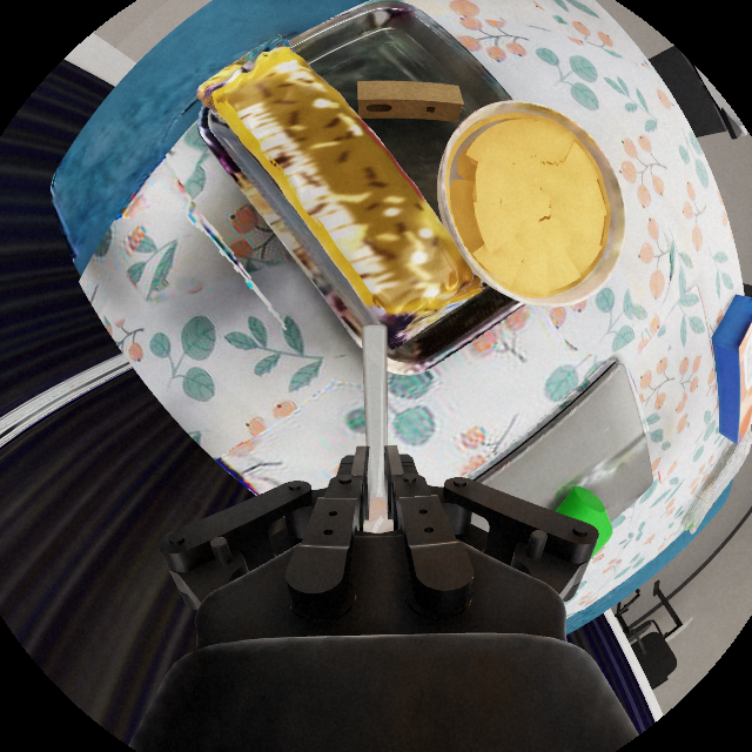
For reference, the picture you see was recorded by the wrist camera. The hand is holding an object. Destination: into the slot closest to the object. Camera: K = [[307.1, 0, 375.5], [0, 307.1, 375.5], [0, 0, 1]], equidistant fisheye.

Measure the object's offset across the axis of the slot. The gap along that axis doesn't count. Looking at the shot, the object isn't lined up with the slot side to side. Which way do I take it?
Right
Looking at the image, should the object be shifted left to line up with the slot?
No
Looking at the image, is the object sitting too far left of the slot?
Yes
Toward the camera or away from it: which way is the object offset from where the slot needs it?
Away
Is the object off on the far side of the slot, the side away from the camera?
Yes
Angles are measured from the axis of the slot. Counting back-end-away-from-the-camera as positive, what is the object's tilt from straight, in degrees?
5 degrees
